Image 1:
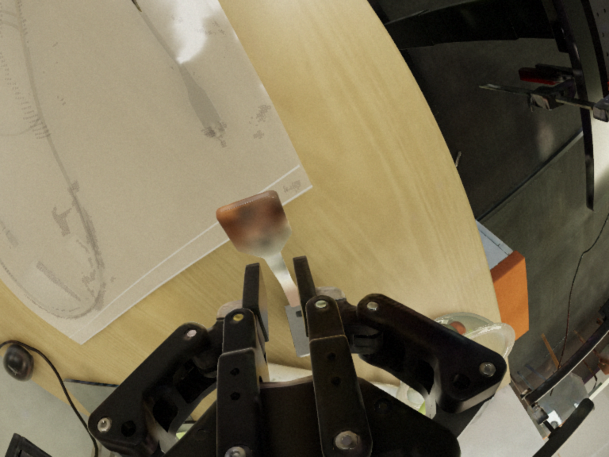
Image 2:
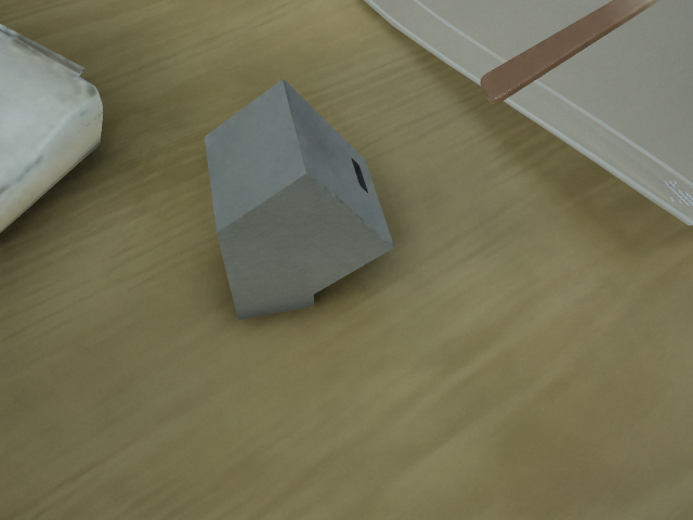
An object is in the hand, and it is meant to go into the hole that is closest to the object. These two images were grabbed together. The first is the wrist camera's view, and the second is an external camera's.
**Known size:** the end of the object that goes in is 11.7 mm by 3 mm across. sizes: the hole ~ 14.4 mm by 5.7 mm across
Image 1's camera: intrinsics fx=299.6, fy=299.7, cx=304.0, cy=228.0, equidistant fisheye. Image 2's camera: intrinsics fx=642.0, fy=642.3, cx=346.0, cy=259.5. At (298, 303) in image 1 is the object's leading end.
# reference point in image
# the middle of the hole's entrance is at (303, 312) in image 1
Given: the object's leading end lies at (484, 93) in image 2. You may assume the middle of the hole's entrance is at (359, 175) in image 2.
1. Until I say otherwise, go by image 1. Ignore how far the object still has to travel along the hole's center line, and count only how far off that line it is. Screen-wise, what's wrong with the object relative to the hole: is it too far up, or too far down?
It's too far down on the screen.

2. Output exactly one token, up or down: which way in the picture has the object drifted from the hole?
down

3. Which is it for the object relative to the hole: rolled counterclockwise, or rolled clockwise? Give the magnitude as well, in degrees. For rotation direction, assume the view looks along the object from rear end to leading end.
Counterclockwise, 4°

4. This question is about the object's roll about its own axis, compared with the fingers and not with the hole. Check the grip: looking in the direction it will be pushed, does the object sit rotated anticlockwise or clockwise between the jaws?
It sits rotated anticlockwise between the jaws.

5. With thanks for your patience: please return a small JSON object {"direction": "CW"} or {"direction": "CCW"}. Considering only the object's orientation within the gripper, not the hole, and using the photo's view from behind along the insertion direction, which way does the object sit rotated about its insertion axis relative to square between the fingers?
{"direction": "CCW"}

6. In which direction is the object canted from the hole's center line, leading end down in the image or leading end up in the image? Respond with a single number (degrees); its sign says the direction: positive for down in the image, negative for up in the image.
1

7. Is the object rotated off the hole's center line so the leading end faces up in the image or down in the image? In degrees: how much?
Down, 1°
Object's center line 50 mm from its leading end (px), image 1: (288, 286)
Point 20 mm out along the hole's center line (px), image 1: (300, 308)
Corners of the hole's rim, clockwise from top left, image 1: (295, 311), (310, 307), (311, 313), (296, 317)
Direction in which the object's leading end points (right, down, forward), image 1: [0.10, 0.45, 0.89]
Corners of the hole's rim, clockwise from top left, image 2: (350, 156), (359, 164), (368, 194), (359, 185)
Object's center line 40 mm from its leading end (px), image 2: (605, 19)
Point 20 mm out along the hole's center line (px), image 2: (408, 143)
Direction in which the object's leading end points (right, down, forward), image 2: [-0.83, 0.46, 0.33]
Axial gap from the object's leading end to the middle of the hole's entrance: 49 mm
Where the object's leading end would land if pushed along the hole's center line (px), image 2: (357, 174)
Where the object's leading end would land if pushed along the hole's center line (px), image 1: (305, 314)
